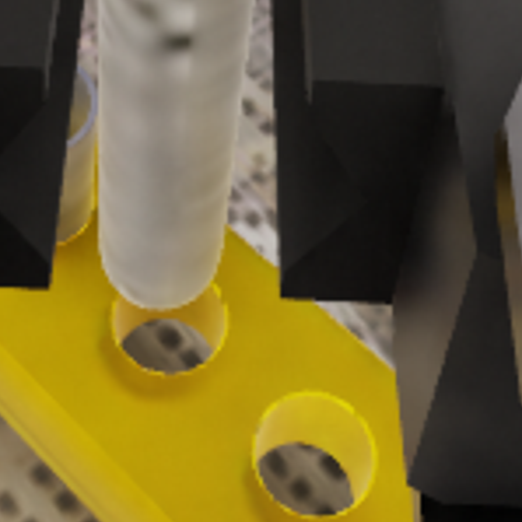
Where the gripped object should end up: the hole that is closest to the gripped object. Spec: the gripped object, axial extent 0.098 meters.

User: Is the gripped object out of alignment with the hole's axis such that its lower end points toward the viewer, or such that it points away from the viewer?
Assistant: toward

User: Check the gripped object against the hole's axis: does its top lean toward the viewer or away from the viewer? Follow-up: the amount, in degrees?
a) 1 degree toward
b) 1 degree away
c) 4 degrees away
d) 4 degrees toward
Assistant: c

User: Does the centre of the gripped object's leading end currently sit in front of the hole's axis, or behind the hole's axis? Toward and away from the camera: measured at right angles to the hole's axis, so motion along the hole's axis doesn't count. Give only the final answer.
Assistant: in front

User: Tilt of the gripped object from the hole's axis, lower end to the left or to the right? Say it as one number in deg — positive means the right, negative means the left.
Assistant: 1

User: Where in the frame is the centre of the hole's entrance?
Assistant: (169, 317)

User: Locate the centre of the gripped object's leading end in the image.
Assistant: (159, 269)

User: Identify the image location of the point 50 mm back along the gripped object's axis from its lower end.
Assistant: (174, 21)

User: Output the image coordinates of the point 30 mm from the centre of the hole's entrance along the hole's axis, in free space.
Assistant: (180, 214)

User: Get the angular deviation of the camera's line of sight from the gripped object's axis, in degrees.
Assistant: 30 degrees

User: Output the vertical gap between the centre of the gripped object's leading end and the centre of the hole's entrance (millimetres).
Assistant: 19.7 mm

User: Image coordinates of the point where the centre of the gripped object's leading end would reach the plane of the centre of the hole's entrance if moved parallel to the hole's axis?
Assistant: (154, 333)
